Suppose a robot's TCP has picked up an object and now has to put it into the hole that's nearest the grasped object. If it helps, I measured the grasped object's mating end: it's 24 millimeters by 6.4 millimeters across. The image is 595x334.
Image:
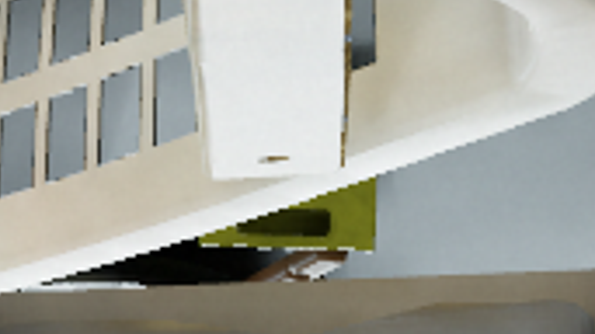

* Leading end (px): (272, 159)
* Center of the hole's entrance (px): (282, 221)
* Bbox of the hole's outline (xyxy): [234, 206, 331, 237]
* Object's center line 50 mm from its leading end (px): (275, 101)
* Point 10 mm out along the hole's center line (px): (281, 221)
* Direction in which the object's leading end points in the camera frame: [-0.05, 0.32, 0.95]
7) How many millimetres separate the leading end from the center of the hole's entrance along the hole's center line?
Hard to tell from nearly end-on: roughly 194 to 259 mm. A side view would settle it.
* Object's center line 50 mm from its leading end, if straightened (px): (264, 150)
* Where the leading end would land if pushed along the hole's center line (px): (293, 180)
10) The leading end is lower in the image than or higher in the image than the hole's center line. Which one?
Higher
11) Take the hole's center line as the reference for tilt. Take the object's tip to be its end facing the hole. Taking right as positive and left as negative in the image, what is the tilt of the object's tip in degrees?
-1.8°
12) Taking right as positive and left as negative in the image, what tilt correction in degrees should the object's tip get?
1.8°
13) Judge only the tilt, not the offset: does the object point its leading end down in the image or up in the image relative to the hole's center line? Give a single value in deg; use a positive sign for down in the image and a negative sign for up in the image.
8.3
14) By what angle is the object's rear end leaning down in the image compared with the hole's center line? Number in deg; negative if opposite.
-8.3
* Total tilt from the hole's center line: 8.5 degrees
